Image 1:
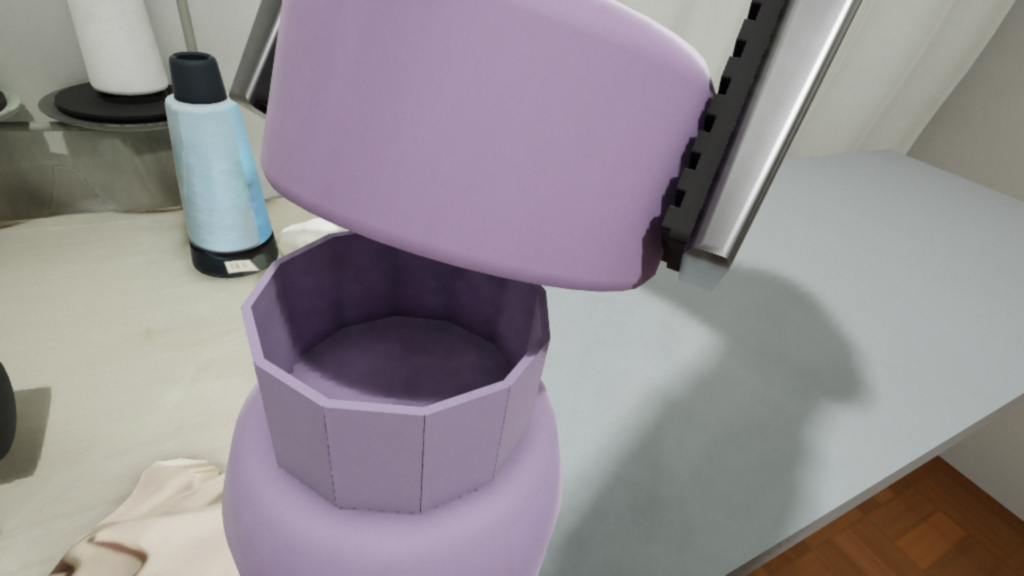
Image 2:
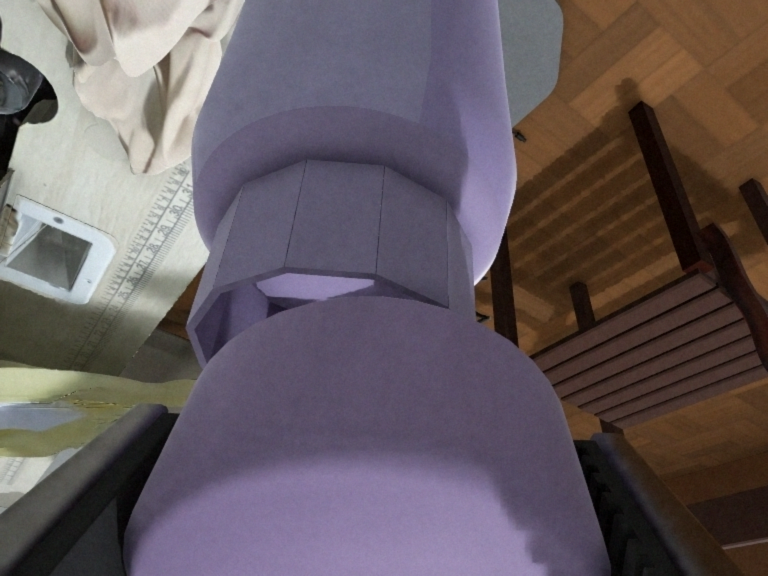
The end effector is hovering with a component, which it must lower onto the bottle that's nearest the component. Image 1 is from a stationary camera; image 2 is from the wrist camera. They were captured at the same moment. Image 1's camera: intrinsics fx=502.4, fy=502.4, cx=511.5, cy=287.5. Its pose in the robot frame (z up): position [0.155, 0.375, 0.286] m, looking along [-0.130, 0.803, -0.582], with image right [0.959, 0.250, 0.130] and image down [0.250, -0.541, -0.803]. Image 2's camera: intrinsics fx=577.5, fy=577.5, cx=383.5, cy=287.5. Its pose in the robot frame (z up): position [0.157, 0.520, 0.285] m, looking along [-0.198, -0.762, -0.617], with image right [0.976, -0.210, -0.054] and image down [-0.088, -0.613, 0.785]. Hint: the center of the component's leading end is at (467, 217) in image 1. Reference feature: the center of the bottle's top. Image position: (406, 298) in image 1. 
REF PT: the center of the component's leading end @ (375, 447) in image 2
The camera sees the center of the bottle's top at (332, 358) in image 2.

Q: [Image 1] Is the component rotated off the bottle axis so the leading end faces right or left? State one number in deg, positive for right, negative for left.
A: -11
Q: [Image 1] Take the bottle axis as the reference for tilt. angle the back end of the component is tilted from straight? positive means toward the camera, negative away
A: -17°
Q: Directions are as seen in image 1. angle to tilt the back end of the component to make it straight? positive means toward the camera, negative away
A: +17°
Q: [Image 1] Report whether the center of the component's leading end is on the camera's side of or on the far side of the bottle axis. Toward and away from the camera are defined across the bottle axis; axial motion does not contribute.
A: camera's side
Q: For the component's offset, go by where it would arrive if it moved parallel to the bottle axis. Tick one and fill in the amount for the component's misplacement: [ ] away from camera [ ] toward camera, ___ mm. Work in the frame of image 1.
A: Toward camera, 1.9 mm
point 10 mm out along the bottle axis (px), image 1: (406, 247)
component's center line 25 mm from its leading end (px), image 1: (516, 38)
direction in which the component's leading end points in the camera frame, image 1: [-0.28, 0.92, 0.28]
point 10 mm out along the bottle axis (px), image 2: (325, 411)
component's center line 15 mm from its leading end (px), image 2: (368, 536)
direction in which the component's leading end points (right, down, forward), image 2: [0.05, -0.52, 0.85]
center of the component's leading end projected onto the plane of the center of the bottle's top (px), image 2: (381, 351)
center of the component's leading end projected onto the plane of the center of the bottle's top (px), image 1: (459, 307)
